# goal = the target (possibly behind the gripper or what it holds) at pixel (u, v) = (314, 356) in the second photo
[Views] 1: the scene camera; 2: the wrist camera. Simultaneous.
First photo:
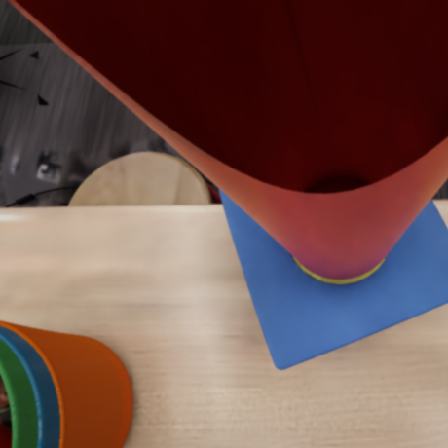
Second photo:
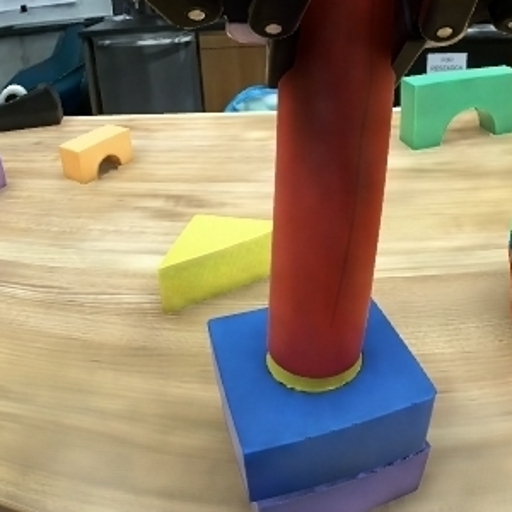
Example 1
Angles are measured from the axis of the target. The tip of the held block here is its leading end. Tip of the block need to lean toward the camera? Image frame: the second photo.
No

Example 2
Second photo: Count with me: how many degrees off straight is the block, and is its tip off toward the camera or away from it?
3 degrees, toward the camera.

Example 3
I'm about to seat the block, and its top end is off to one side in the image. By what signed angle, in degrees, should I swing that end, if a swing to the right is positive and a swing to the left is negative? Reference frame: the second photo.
-5°

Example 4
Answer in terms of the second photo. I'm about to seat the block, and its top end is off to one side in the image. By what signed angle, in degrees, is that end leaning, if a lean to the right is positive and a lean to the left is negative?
5°

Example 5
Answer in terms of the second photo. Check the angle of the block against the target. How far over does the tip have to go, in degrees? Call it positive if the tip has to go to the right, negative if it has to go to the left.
+5°
